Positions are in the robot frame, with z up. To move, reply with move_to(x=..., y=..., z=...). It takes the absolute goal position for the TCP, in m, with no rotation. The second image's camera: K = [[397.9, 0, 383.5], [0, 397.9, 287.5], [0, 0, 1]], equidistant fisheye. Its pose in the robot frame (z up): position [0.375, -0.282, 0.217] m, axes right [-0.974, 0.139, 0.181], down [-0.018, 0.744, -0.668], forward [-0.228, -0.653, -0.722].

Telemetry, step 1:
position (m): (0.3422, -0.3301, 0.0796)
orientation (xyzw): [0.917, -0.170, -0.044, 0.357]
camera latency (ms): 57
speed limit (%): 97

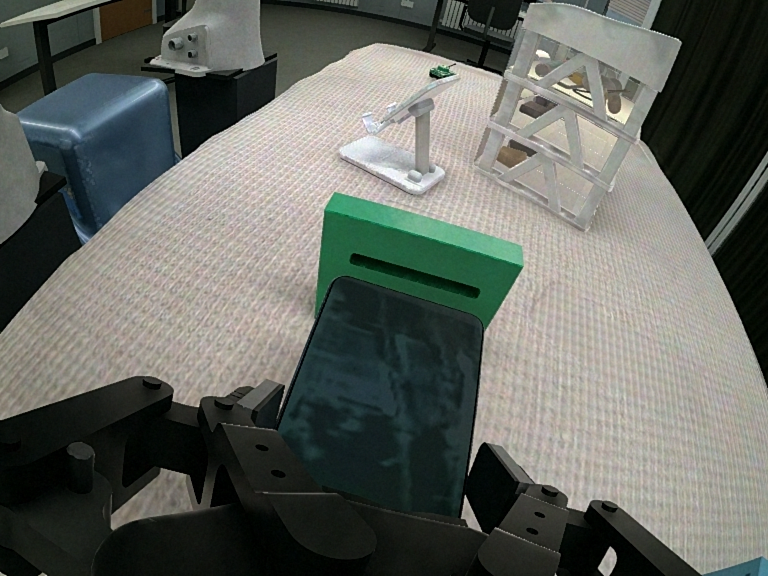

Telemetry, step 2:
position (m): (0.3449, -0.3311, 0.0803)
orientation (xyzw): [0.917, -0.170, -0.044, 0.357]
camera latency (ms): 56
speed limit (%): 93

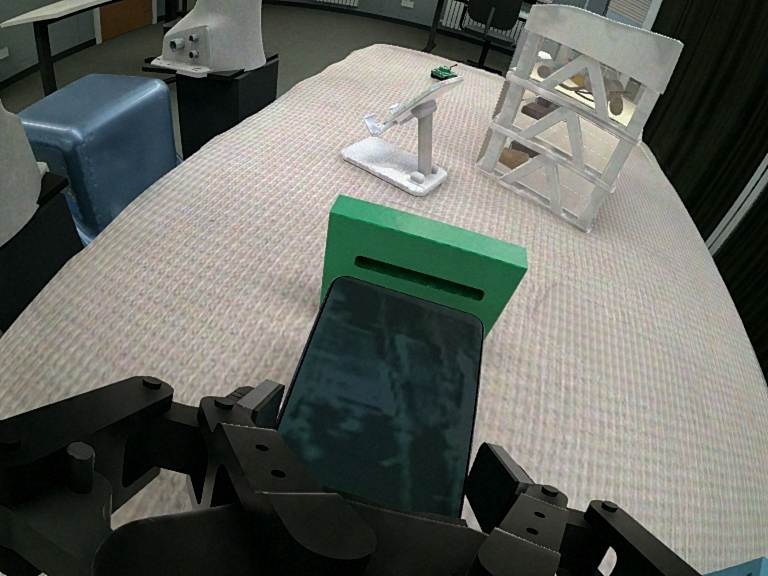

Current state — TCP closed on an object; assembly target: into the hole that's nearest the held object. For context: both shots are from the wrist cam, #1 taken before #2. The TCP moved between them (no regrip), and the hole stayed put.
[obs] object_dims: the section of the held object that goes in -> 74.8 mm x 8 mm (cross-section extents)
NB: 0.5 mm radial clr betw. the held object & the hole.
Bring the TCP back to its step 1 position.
move_to(x=0.3422, y=-0.3301, z=0.0796)
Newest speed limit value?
93%
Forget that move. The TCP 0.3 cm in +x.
move_to(x=0.3479, y=-0.3311, z=0.0803)
